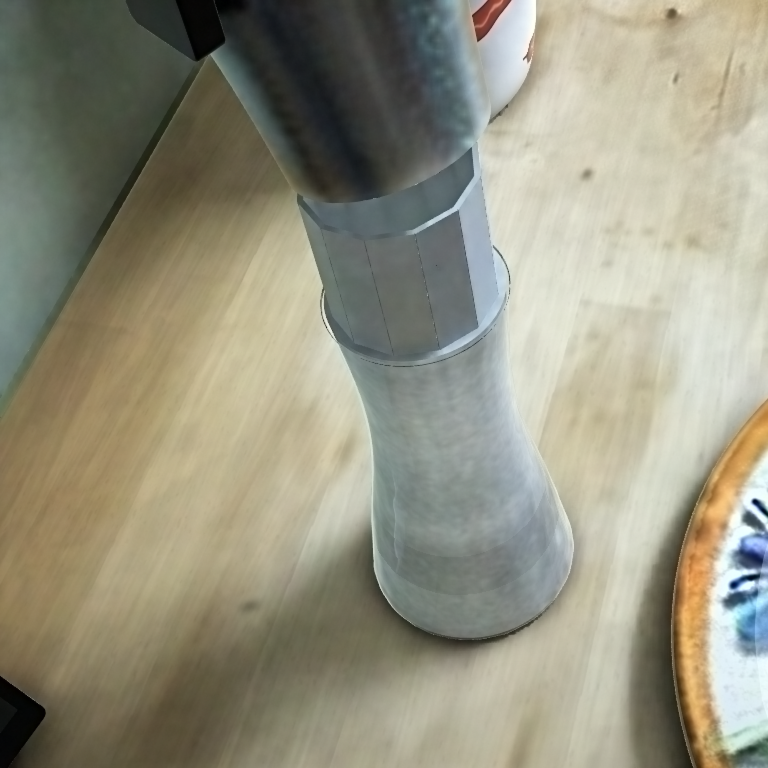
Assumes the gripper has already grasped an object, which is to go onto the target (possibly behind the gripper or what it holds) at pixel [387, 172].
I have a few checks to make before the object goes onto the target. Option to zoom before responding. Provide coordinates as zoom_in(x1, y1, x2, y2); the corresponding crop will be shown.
zoom_in(190, 0, 580, 390)
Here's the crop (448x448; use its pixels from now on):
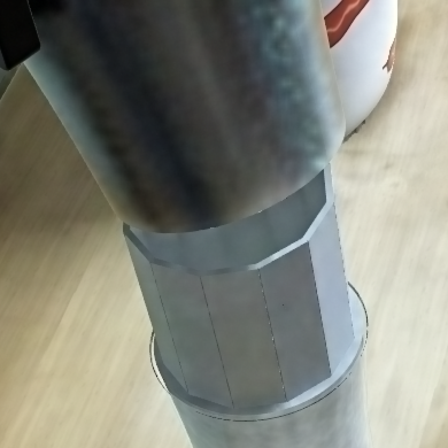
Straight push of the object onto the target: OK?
No. Swing the object's tail end 7.8 deg to the right and 12.2 deg toward the viewer, pivoting on its bottom. Shift the object 2 mm to the left and 3 mm toward the viewer. Then slide it straight on.
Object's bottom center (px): x=226, y=158
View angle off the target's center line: 48.3 deg
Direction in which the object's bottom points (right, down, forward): [0.33, 0.72, 0.61]
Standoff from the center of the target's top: 7 mm
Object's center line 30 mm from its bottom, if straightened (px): x=197, y=29
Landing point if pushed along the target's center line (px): x=232, y=186
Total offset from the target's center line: 3 mm
